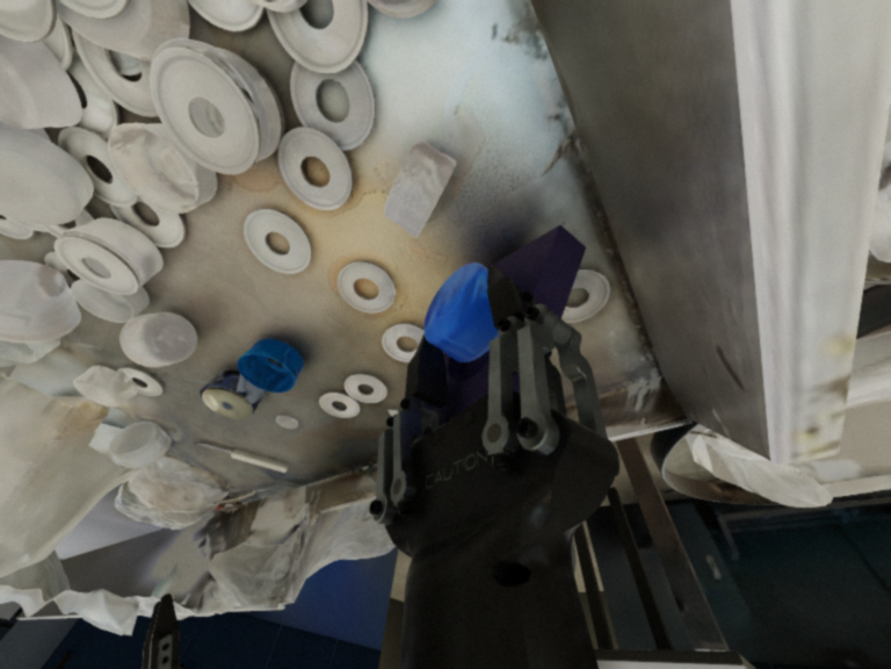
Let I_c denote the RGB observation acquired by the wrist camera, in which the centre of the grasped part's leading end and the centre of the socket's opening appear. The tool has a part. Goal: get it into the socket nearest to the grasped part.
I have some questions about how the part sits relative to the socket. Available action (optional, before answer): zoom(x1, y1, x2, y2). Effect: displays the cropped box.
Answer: zoom(390, 240, 620, 470)
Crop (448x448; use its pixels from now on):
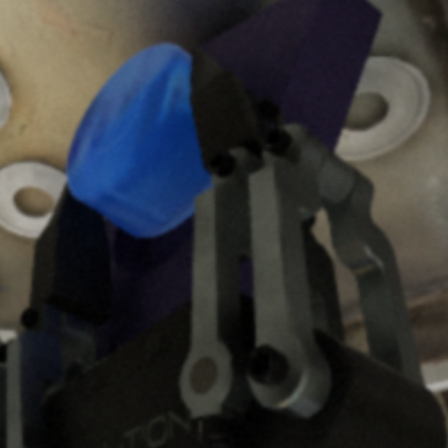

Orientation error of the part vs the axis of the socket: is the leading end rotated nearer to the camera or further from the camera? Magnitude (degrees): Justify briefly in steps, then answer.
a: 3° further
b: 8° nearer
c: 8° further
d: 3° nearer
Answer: If it were straight, the part would be seen about 68° from end-on
It's seen about 60° from end-on
Its tail end leans 68 - 60 = 8° nearer to the camera, so its leading end points further from the camera
Answer: c
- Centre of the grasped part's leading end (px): (175,156)
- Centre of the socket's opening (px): (167,194)
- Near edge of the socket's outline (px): (201,220)
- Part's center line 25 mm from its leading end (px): (116,116)
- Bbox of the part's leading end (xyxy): [117, 79, 245, 238]
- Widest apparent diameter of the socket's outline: 184 px
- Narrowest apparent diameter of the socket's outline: 75 px
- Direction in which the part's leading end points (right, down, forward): [0.77, 0.47, 0.44]
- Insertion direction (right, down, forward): [0.81, 0.50, 0.31]
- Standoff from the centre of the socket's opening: 5.5 mm
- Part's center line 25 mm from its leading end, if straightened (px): (113,115)
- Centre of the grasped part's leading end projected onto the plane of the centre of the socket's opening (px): (188,165)
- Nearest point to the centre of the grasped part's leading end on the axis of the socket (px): (154,186)
